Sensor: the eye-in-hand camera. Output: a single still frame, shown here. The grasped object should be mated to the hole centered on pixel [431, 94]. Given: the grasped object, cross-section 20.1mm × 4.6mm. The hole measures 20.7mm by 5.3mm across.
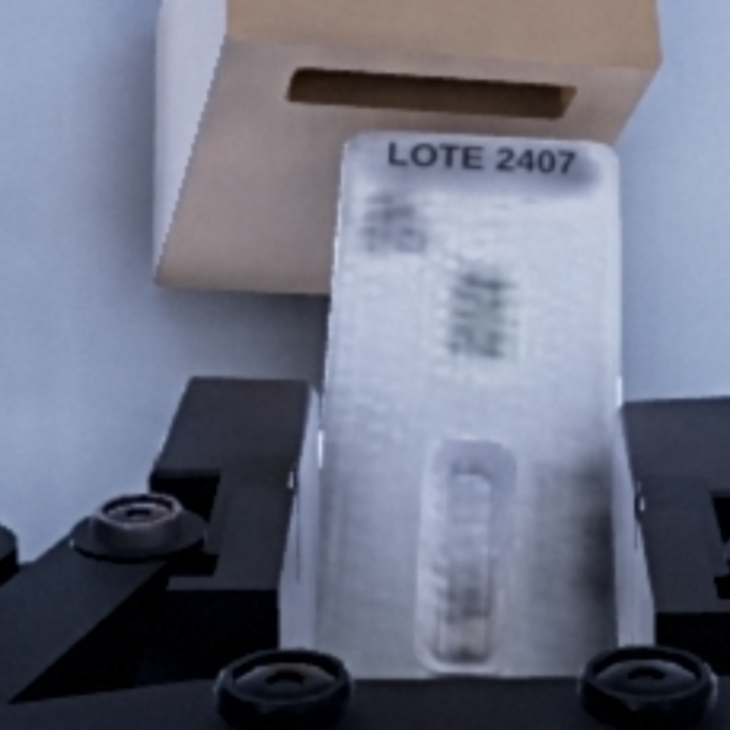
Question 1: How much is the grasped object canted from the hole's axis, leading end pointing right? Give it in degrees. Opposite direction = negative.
4.6
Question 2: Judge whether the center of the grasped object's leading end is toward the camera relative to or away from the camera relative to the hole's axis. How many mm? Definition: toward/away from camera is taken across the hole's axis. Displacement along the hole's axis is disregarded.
Away, 5.8 mm
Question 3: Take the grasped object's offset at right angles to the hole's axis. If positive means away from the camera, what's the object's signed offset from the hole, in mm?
+5.8 mm
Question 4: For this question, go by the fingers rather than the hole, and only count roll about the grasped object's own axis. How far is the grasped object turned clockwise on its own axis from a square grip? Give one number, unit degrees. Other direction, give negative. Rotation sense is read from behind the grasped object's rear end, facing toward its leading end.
1.0
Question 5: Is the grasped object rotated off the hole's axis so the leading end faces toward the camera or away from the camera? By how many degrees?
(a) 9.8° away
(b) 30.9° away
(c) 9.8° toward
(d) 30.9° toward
a
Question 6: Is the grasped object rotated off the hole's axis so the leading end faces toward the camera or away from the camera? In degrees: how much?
Away, 9.8°
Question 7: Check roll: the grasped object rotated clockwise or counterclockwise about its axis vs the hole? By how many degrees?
Counterclockwise, 10.5°
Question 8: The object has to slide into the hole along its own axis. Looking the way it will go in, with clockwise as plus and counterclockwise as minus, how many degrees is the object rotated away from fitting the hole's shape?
-10.5°
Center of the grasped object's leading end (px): [481, 151]
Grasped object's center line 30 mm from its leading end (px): [467, 513]
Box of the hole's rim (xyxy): [282, 66, 579, 120]
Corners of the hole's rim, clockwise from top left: [295, 66], [579, 86], [561, 120], [282, 102]
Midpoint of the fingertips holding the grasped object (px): [466, 495]
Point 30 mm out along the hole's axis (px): [451, 491]
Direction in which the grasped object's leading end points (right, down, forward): [0.01, -0.79, 0.62]
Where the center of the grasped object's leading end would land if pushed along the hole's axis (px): [480, 129]
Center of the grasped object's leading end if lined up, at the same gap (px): [432, 116]
